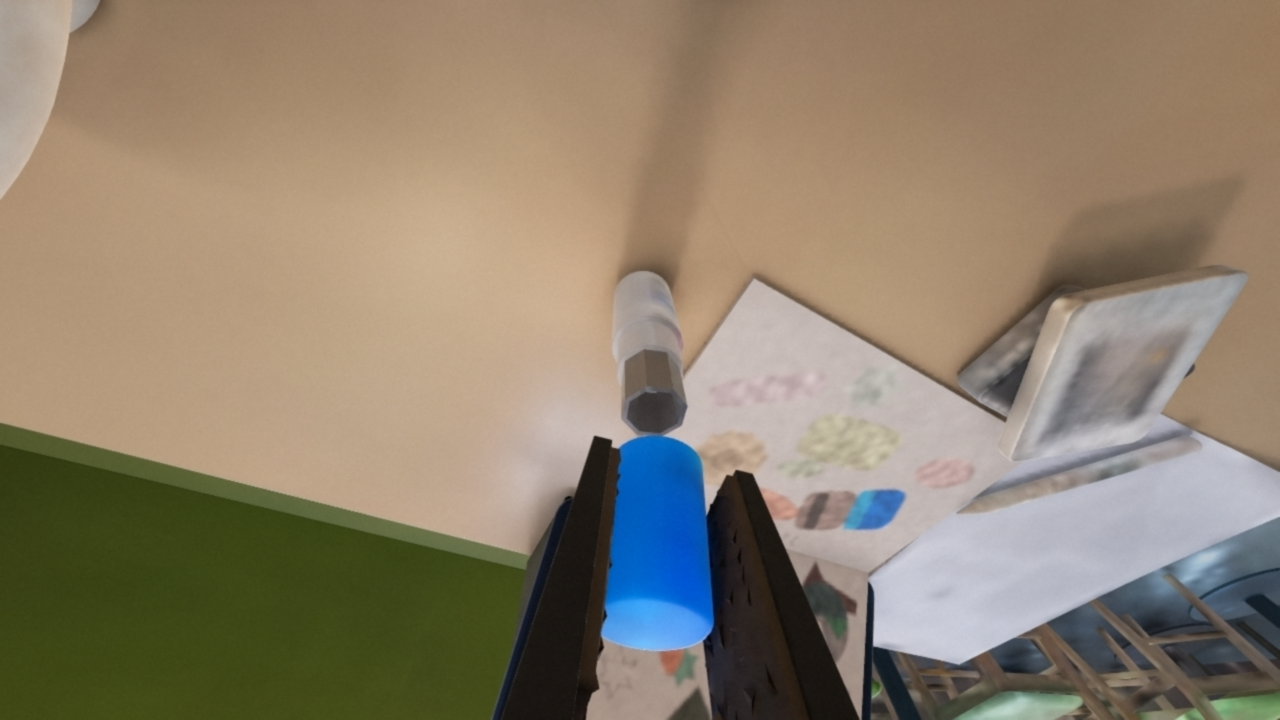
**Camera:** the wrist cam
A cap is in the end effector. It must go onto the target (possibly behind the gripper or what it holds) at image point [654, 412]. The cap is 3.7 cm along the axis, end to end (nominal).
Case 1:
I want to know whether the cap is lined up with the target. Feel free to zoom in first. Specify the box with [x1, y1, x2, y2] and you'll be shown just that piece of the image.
[500, 380, 830, 710]
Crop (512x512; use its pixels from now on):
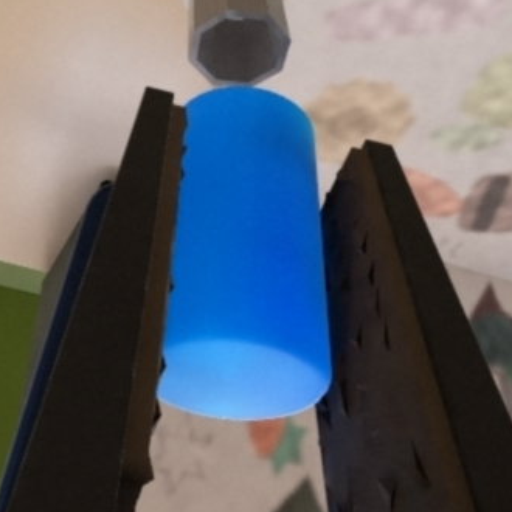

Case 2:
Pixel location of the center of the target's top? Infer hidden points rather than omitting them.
[239, 50]

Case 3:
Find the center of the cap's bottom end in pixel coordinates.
[242, 135]

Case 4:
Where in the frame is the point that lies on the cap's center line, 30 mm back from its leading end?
[233, 320]

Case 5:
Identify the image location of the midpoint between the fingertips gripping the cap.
[246, 187]

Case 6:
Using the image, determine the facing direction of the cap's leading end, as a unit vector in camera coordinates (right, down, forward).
[0.07, -0.57, 0.82]

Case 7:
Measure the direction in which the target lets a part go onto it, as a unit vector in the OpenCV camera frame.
[-0.04, -0.54, 0.84]

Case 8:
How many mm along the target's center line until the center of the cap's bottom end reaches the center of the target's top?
13.3 mm

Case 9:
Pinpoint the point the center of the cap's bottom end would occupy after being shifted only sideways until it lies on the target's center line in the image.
[244, 104]

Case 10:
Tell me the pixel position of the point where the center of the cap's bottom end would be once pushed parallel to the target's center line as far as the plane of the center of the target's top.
[237, 80]

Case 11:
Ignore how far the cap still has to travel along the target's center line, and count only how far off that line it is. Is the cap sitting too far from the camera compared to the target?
Yes

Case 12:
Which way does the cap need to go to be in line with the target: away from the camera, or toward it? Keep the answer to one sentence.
It needs to go toward the camera.

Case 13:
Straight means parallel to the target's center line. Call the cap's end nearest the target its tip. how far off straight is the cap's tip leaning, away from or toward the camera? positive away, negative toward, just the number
-1.9°

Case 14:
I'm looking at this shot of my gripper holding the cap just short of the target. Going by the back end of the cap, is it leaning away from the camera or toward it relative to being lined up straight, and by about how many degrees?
Away from the camera, 1.9°

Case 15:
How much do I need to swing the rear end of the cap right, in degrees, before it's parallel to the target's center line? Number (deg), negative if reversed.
+6.4

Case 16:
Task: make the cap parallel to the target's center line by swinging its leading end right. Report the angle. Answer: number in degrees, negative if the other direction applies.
-6.4
